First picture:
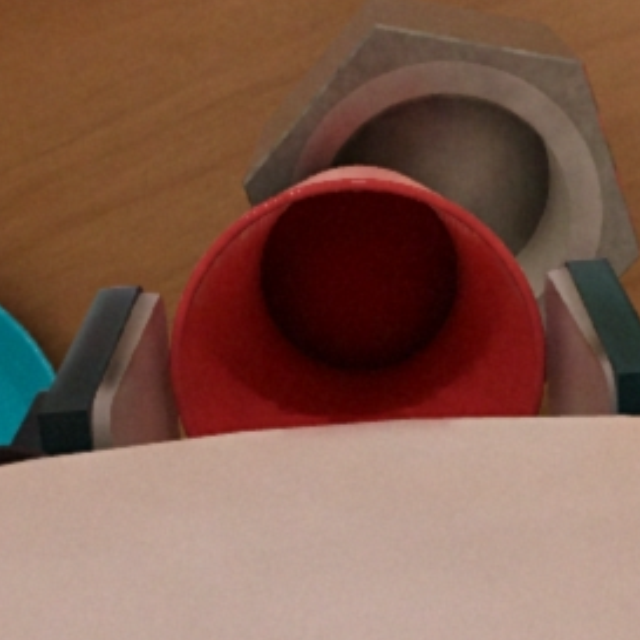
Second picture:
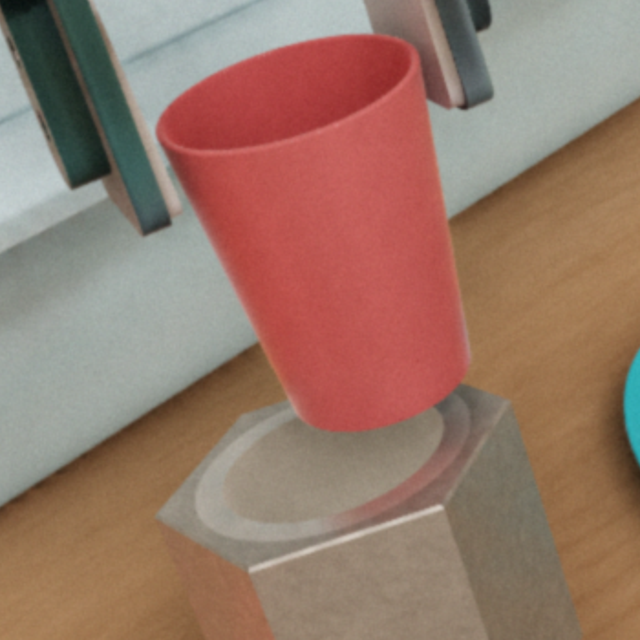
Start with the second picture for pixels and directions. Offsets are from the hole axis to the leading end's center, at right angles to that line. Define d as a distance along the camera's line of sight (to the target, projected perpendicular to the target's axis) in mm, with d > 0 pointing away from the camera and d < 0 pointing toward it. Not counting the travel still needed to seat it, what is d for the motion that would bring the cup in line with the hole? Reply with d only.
-7.4
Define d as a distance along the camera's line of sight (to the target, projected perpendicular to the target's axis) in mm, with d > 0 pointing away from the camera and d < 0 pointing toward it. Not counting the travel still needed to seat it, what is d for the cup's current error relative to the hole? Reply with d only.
7.4
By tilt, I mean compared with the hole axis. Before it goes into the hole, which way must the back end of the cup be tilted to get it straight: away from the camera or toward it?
The back end must be tilted 5° away from the camera.
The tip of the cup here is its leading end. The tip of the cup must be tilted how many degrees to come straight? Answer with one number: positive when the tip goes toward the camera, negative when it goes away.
+5°
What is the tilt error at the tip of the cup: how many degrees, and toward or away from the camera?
5° away from the camera
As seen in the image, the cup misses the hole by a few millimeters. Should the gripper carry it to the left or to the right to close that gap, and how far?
To the left, 11.9 mm
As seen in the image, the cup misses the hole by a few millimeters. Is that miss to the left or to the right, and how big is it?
To the right, 11.9 mm
